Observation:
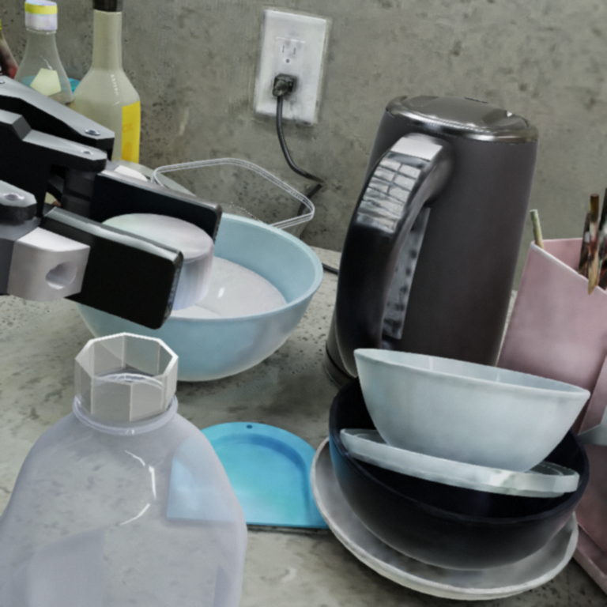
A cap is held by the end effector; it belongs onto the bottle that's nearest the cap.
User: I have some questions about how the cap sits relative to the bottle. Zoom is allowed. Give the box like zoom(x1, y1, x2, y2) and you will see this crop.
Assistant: zoom(0, 210, 270, 480)
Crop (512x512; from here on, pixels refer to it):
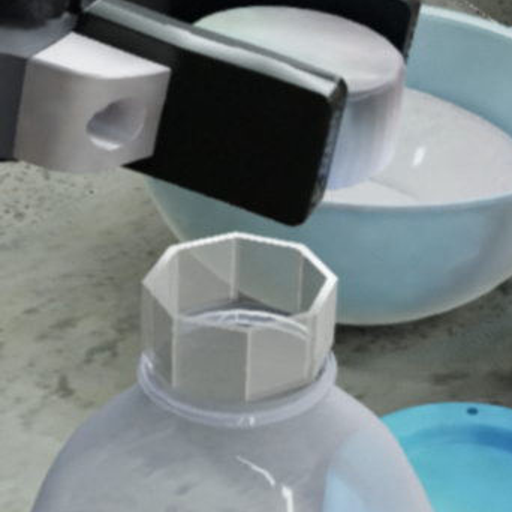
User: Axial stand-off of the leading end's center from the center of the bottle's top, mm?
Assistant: 17 mm
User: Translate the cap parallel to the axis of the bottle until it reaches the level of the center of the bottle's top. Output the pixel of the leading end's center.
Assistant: [279, 235]
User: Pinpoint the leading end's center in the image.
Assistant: [284, 138]
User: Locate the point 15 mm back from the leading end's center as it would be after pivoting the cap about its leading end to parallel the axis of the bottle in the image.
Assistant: [288, 48]
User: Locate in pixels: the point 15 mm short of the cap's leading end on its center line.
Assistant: [294, 49]
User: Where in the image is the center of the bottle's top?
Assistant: [241, 279]
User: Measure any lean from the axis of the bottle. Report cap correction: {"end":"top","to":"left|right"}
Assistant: {"end":"top","to":"left"}
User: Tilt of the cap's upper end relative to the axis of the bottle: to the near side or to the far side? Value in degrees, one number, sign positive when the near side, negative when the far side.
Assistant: 1.3
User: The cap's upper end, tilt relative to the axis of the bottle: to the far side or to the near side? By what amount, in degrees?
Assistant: near side, 1.3°
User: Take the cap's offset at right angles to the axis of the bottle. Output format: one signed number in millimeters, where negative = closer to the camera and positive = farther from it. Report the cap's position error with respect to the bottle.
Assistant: 14
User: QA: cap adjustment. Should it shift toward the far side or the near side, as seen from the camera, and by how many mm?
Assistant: Near side, 14 mm
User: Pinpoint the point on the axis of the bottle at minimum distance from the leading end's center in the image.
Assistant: [245, 178]
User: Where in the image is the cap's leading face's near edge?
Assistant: [282, 193]
